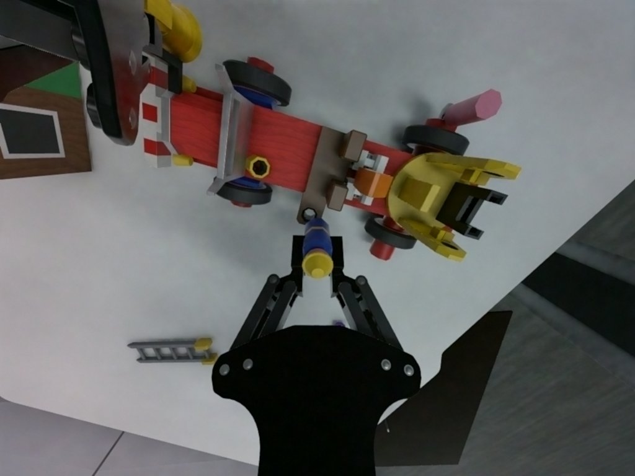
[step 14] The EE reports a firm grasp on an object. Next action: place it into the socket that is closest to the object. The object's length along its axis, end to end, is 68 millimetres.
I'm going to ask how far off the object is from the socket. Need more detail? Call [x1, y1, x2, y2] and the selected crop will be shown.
[270, 180, 370, 280]
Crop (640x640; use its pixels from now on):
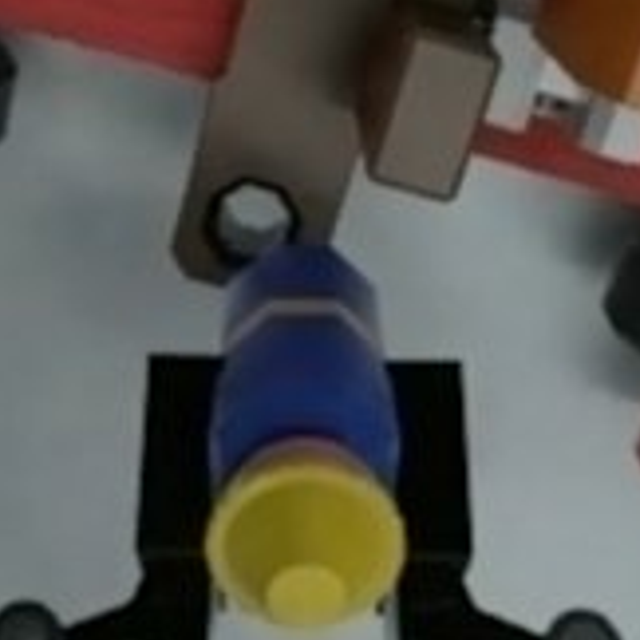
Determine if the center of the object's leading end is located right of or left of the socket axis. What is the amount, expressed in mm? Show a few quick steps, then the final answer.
Leading end at x=300, y=259, socket at x=251, y=226
Gap along the axis ≈ 4.4 mm
Pushed straight in, it lands at x=300, y=248
Its miss has a component of 51.0 px right
Scale that way ≈ 8.15 px/mm
Offset = 51.0 / 8.15 = 6.3 mm
Final answer: 6.3 mm right
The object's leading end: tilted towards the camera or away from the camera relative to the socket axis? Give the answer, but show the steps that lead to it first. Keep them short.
If it were straight, the object would be seen about 18° from end-on
It's seen about 22° from end-on
Its rear end leans 22 - 18 = 4° away from the camera, so its leading end points towards the camera
Final answer: Towards
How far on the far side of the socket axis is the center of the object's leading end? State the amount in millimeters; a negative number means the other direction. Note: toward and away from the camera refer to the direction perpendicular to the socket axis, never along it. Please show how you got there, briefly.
Leading end at x=300, y=259, socket at x=251, y=226
Gap along the axis ≈ 4.4 mm
Pushed straight in, it lands at x=300, y=248
Its miss has a component of 16.3 px away from the camera
Scale that way ≈ 7.82 px/mm
Offset = 16.3 / 7.82 = 2.1 mm
Final answer: 2.1
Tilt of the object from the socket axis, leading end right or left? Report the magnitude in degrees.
1° left
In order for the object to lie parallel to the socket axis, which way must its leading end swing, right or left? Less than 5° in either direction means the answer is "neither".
neither
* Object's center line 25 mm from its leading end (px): x=301, y=348
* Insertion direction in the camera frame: [0.01, -0.39, 0.92]
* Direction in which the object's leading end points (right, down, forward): [-0.01, -0.44, 0.90]
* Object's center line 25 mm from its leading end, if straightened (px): x=297, y=335
